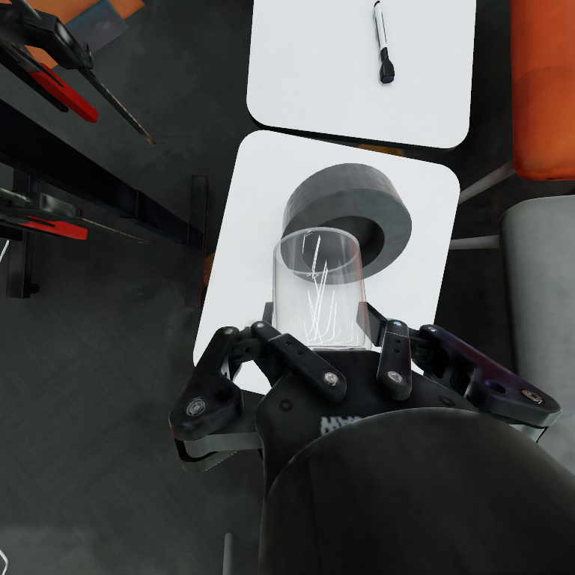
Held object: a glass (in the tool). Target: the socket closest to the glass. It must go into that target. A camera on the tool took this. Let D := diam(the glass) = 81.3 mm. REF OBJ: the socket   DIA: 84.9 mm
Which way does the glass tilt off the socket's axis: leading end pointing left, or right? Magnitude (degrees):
2° right

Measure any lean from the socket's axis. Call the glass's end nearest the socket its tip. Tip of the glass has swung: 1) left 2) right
2

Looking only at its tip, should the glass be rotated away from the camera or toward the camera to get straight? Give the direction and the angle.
Away from the camera, 13°

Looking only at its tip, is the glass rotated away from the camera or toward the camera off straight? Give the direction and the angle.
Toward the camera, 13°

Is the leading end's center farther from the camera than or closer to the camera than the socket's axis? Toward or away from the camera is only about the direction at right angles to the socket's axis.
closer

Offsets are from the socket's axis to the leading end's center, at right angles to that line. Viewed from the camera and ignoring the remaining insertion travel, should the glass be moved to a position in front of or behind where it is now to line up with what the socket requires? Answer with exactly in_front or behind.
behind
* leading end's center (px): [314, 254]
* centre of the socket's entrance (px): [341, 250]
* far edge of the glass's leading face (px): [319, 272]
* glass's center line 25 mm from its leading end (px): [316, 278]
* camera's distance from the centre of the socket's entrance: 20.5 cm
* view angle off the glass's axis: 59°
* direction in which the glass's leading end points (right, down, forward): [0.01, -0.94, 0.35]
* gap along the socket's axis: 17.7 mm
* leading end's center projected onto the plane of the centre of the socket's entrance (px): [314, 242]
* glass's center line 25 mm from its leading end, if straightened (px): [316, 274]
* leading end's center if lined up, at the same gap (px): [343, 263]
